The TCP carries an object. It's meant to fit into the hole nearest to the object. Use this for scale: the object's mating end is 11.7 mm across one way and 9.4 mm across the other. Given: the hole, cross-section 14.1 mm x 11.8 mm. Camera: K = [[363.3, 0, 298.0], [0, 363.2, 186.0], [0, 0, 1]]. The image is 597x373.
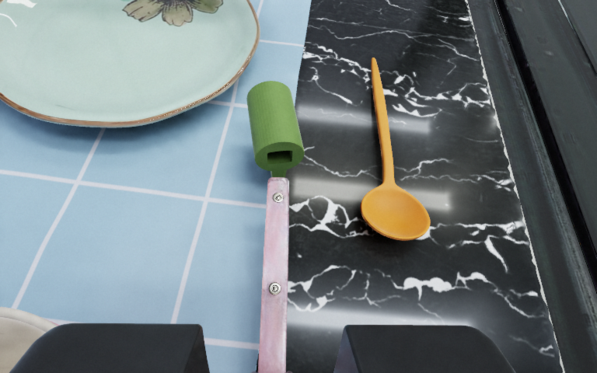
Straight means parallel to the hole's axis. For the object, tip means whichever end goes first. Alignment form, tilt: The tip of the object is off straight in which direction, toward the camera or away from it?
The tip is off straight by 2° toward the camera.
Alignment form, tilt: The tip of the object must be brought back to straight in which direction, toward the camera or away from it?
The tip must be brought back 2° away from the camera.
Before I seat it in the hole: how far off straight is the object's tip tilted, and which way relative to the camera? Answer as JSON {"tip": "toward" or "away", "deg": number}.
{"tip": "toward", "deg": 2}
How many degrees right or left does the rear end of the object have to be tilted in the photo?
10° right.
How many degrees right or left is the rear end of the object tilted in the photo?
10° left.
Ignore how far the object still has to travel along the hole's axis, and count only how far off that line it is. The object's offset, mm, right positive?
-2.8 mm
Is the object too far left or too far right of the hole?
left
